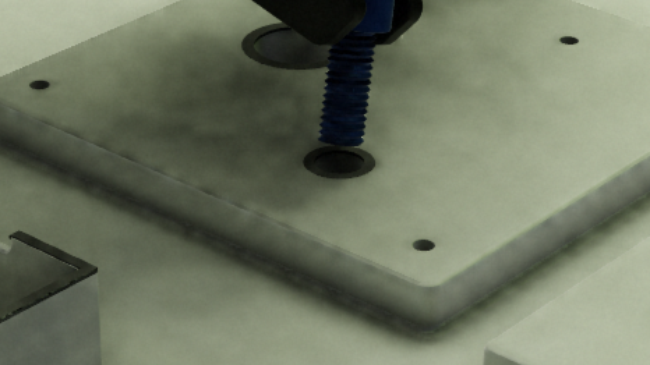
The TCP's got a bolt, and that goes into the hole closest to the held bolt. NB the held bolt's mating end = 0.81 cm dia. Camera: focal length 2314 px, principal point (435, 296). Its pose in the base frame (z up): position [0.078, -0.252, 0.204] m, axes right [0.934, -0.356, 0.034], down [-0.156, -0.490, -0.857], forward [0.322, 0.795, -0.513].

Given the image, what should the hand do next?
Tilt the bolt's rear end 6 deg left and 18 deg towards the camera, pivoting on its leading end. Shift the bolt 0.6 mm towards the camera. Then slide it straight in.
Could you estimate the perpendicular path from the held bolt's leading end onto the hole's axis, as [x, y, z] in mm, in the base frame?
[-0.3, -0.5, 0.0]
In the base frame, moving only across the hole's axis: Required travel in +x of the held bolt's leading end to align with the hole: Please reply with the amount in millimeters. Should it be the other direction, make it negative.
-0.3
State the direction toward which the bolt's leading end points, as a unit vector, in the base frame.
[-0.20, -0.26, -0.94]
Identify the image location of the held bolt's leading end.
(340, 142)
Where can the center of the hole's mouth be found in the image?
(339, 161)
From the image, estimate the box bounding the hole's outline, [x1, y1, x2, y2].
[314, 150, 364, 173]
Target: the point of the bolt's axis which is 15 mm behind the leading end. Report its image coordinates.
(350, 57)
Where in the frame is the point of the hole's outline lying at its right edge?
(364, 162)
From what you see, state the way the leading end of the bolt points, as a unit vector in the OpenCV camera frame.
[-0.13, 0.97, 0.21]
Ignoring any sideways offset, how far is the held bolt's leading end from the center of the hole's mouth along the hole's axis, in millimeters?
3.5 mm
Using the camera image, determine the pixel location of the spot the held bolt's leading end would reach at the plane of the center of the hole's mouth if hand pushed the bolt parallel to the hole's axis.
(340, 160)
